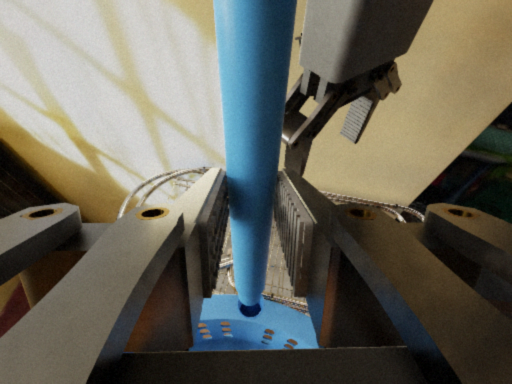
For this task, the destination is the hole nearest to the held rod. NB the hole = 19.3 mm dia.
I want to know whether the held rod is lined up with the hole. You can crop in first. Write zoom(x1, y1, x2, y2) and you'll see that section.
zoom(180, 240, 280, 340)
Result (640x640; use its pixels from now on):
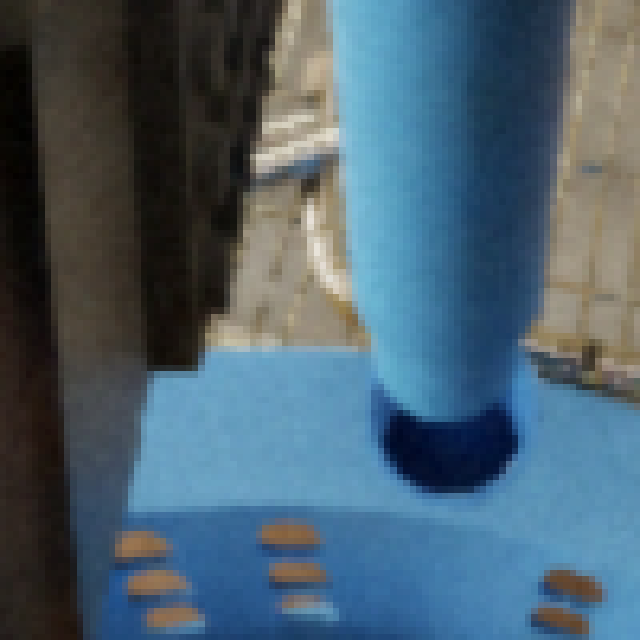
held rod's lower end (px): (446, 349)
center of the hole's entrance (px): (451, 408)
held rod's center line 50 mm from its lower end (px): (451, 118)
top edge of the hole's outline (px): (452, 326)
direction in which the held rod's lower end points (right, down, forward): [-0.03, 0.73, 0.68]

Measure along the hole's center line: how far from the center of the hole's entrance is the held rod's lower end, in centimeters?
Unclear when looking along the axis: about 0.00 to 2.30 cm. A look from the side would settle it.
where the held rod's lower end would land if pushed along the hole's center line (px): (446, 385)
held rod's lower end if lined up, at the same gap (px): (452, 374)

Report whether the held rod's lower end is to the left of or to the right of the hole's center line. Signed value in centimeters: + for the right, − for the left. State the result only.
-0.07

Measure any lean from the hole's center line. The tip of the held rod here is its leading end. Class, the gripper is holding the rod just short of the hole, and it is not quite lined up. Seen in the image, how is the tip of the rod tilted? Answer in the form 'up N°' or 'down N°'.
down 9°

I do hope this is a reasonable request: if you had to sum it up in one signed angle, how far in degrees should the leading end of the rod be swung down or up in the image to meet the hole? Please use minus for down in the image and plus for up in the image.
+9°

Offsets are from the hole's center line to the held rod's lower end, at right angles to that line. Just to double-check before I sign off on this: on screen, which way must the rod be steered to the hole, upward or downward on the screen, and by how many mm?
Downward, 2.7 mm

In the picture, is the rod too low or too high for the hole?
It's too high in the picture.
